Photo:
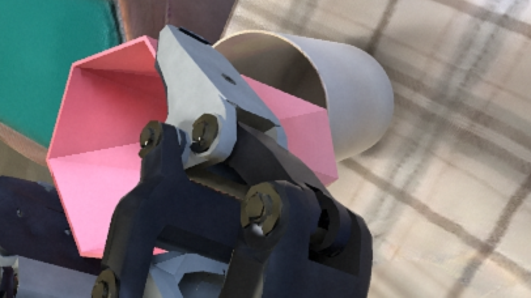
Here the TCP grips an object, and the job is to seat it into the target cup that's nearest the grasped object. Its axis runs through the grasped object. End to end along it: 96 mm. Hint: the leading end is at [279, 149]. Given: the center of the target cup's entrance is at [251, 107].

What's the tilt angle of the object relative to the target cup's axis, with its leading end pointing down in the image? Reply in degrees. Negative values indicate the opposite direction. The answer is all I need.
6

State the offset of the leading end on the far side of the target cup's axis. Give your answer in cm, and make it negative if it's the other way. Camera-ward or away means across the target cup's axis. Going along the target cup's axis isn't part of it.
-1.2

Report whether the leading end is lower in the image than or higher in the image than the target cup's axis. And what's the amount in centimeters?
Lower, 2.0 cm

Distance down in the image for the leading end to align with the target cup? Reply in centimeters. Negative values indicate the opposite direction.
-2.0

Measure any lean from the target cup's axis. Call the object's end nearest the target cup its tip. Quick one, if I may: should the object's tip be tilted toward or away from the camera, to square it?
Away

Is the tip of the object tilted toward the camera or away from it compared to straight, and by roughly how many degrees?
Toward the camera, 3°

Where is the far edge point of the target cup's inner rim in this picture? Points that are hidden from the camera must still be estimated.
[190, 119]

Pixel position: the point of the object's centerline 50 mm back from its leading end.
[207, 149]

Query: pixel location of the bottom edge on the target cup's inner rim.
[266, 184]

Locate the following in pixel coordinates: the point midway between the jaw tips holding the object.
[115, 102]

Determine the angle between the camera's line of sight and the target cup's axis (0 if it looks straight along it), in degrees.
30 degrees

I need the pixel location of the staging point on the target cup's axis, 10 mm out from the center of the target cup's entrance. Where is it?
[239, 108]

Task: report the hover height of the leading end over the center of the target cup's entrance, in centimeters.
0.5 cm

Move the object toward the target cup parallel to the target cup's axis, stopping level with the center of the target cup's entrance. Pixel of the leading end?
[284, 148]
